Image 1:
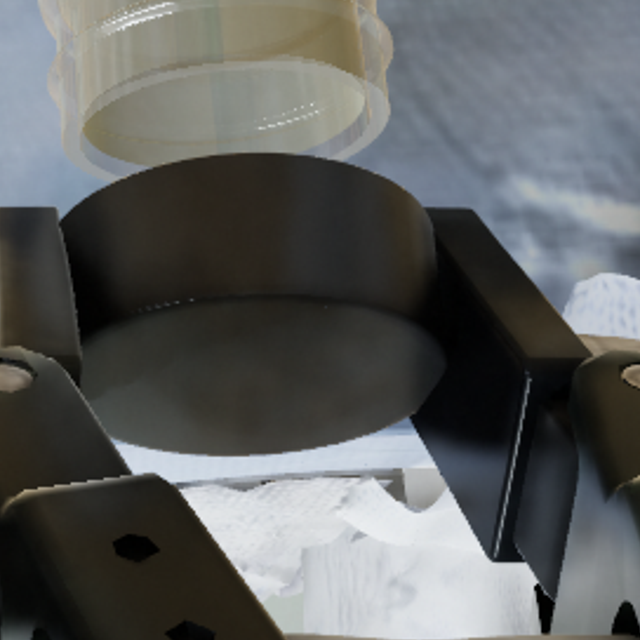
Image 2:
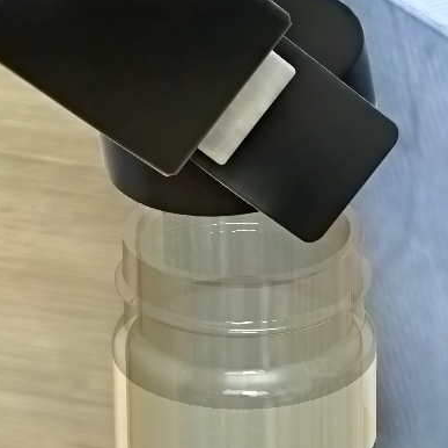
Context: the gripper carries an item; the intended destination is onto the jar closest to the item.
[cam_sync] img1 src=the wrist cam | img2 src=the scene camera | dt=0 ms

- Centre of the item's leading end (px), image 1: (235, 254)
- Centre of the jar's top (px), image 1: (222, 133)
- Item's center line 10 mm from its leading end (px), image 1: (241, 336)
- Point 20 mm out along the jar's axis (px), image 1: (239, 302)
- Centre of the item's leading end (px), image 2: (241, 140)
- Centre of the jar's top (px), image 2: (243, 229)
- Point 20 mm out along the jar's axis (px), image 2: (241, 106)
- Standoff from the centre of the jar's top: 14.5 mm
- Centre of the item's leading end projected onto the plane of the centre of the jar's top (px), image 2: (242, 229)
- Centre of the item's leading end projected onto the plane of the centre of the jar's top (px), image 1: (223, 132)
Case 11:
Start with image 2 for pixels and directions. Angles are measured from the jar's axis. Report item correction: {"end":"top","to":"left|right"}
{"end":"top","to":"right"}
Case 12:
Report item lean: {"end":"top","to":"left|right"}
{"end":"top","to":"left"}
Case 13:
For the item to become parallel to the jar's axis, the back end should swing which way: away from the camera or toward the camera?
Away
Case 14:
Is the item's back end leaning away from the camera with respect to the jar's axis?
No
